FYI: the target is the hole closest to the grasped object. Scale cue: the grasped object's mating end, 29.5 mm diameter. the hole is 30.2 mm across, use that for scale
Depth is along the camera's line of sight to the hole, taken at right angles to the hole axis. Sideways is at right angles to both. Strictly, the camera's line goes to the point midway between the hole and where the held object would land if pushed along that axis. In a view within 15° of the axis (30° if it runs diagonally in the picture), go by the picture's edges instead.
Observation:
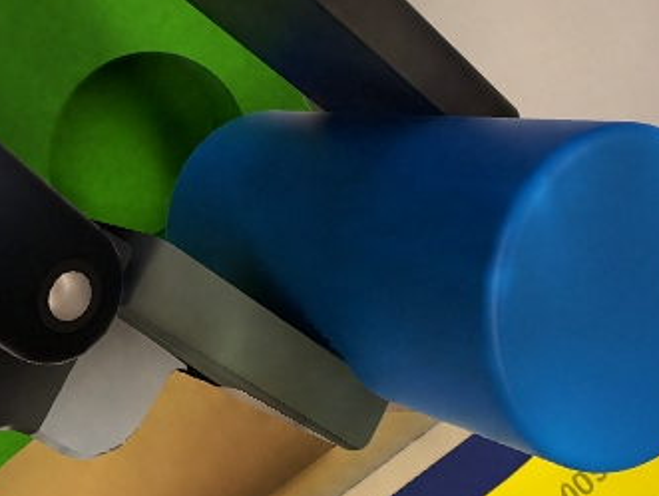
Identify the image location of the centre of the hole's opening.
[151, 158]

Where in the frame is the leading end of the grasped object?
[268, 228]

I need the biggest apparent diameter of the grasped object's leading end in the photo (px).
235

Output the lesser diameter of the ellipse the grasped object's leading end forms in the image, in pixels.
202

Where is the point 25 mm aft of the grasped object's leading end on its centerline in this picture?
[386, 252]

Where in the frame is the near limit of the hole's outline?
[59, 111]

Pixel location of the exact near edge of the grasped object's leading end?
[172, 179]

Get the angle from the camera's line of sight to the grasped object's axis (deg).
31

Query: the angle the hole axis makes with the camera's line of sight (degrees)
22

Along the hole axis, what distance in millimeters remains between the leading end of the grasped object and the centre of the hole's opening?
25.9 mm

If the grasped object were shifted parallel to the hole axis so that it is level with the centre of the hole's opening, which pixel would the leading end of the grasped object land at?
[193, 189]

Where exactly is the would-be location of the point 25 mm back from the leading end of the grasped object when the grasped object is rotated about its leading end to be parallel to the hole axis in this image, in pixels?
[366, 279]

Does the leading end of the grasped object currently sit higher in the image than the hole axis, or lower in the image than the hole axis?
lower

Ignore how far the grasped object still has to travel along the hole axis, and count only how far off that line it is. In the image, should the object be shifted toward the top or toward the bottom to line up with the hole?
Toward the top

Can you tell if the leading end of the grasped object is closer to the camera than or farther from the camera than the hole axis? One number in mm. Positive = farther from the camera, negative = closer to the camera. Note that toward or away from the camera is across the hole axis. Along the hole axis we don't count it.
+7.8

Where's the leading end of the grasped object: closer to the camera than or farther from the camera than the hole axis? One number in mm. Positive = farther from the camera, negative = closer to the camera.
+7.8

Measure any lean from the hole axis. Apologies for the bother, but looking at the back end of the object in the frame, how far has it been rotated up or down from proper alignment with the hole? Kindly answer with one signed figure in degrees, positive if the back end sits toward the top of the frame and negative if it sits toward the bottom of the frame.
+8°

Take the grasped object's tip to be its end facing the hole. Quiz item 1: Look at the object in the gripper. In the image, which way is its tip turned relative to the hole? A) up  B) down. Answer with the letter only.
B

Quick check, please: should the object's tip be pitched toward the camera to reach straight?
No

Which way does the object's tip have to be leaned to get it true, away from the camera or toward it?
Away
